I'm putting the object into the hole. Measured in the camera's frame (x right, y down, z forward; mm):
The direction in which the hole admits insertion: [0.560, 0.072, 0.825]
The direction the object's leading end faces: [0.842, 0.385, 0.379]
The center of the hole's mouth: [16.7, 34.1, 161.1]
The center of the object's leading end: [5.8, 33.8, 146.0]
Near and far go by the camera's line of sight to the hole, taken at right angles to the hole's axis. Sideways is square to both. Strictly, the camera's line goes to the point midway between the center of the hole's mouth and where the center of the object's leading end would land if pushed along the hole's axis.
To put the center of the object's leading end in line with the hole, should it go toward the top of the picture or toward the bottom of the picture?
Up
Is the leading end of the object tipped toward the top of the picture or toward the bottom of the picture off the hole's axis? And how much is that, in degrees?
Down, 27 degrees
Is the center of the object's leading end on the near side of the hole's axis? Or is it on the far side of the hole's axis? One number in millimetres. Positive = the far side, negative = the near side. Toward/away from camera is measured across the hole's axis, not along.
0.8
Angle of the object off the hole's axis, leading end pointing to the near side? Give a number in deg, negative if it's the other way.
24
